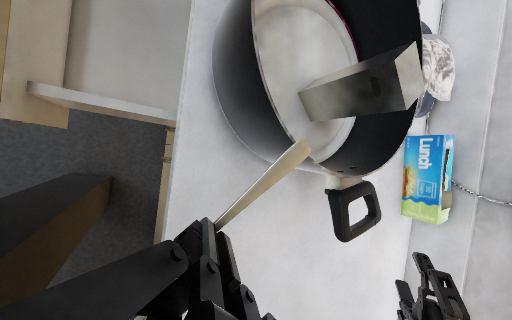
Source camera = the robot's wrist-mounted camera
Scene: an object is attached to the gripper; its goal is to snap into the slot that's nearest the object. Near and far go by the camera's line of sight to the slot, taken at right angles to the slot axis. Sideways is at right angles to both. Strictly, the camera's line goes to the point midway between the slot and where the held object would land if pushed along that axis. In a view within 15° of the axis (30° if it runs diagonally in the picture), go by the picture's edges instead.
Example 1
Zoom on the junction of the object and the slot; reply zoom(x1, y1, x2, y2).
zoom(200, 40, 390, 230)
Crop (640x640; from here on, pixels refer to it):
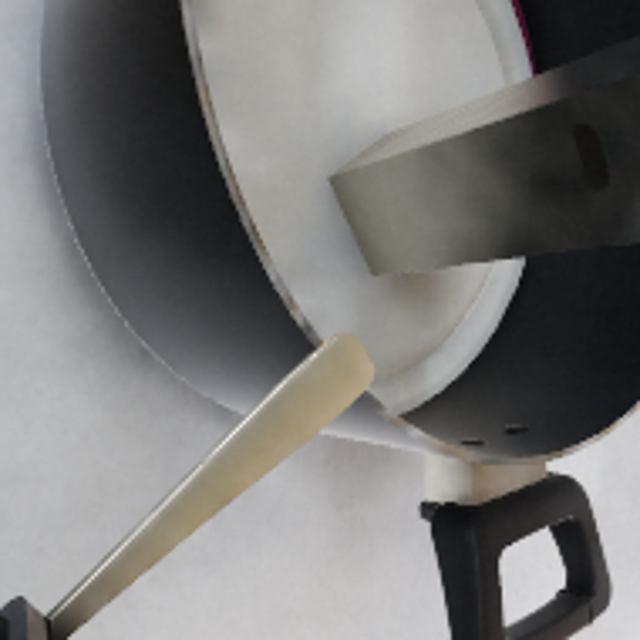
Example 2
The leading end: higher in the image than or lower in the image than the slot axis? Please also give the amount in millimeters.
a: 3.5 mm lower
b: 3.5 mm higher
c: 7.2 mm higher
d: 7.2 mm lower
b
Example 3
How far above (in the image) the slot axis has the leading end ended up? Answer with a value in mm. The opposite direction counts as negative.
3.5
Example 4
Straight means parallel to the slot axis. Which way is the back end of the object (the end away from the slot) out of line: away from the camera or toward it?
Away from the camera
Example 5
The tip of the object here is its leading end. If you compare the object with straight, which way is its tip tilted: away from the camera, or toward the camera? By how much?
Toward the camera, 13 degrees
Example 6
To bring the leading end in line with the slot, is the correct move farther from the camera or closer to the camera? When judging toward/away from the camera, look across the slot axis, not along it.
Closer
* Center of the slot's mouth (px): [592, 157]
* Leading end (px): [363, 351]
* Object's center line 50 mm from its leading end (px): [182, 515]
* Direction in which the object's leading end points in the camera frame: [0.74, -0.65, 0.13]
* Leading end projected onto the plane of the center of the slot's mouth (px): [577, 152]
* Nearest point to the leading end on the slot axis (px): [378, 360]
